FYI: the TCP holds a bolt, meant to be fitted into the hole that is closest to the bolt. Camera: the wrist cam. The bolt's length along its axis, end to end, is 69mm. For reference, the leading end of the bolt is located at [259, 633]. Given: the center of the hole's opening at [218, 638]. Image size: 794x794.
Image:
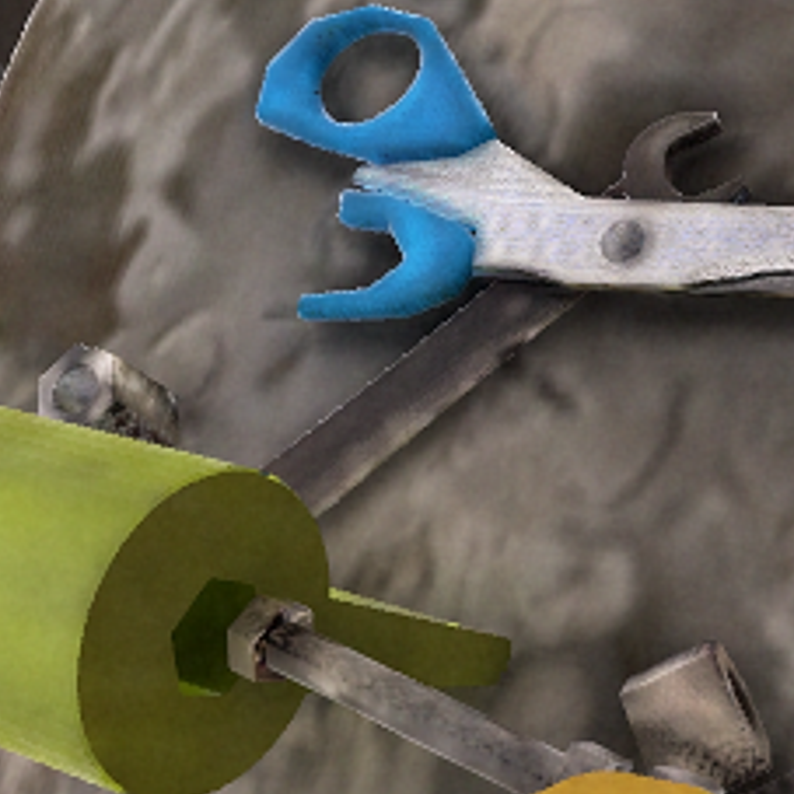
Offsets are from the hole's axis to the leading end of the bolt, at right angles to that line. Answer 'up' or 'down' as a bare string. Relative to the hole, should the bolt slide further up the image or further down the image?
down
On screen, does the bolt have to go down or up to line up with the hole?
Down
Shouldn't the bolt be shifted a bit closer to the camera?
Yes
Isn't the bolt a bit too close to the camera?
No
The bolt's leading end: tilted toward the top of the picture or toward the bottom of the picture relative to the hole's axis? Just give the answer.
up
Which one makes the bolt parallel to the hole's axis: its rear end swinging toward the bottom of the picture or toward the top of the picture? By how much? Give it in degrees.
8° up
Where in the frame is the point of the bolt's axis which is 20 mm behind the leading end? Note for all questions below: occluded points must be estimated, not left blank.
[388, 697]
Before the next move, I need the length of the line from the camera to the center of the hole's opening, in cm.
15.9 cm
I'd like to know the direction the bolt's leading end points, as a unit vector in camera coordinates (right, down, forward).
[-0.86, -0.35, 0.38]
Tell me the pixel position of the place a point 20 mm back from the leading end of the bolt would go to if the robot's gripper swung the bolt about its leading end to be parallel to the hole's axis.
[396, 675]
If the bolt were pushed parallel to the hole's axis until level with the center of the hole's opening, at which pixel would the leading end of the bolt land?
[242, 627]
